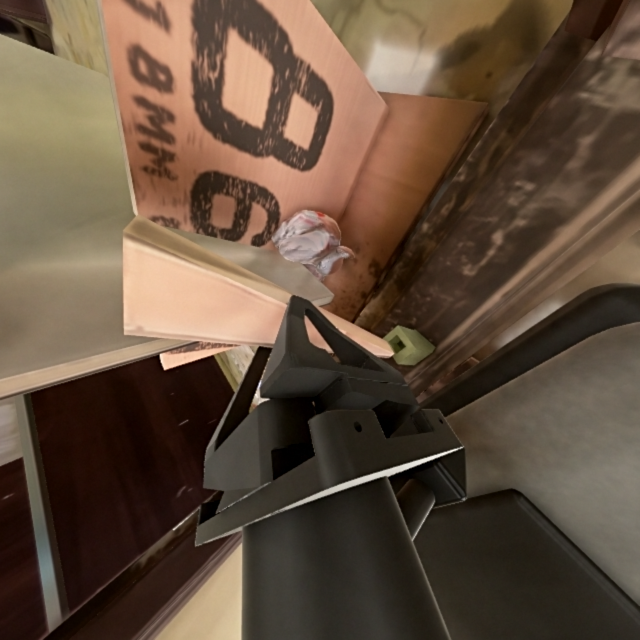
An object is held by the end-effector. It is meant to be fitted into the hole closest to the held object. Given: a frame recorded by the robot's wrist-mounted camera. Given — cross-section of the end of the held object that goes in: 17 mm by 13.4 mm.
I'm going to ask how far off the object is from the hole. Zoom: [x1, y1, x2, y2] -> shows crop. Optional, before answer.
[320, 310, 420, 410]
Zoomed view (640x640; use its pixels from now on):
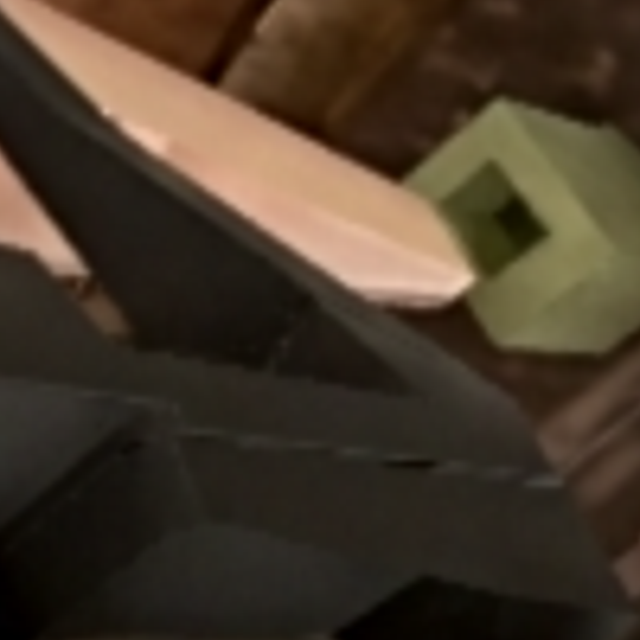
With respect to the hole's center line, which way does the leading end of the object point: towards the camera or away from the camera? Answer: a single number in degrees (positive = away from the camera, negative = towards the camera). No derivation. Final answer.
-3
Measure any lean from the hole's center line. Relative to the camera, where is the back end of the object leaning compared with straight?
Away from the camera
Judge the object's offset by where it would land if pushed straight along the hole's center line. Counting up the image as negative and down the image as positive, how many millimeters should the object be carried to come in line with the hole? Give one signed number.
-7.8 mm
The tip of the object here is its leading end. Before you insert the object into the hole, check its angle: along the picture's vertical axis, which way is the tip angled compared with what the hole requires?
Down
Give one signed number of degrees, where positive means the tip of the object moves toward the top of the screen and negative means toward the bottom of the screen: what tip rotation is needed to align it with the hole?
3
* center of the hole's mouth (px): x=491, y=218
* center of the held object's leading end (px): x=433, y=252
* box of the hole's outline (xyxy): [436, 156, 551, 281]
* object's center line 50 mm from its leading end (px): x=243, y=203
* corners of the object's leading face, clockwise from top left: x=392, y=229, x=427, y=199, x=477, y=278, x=439, y=307
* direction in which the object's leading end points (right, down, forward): [0.78, 0.24, 0.58]
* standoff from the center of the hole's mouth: 17.2 mm
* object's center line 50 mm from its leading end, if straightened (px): x=254, y=226
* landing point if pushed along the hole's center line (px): x=483, y=260
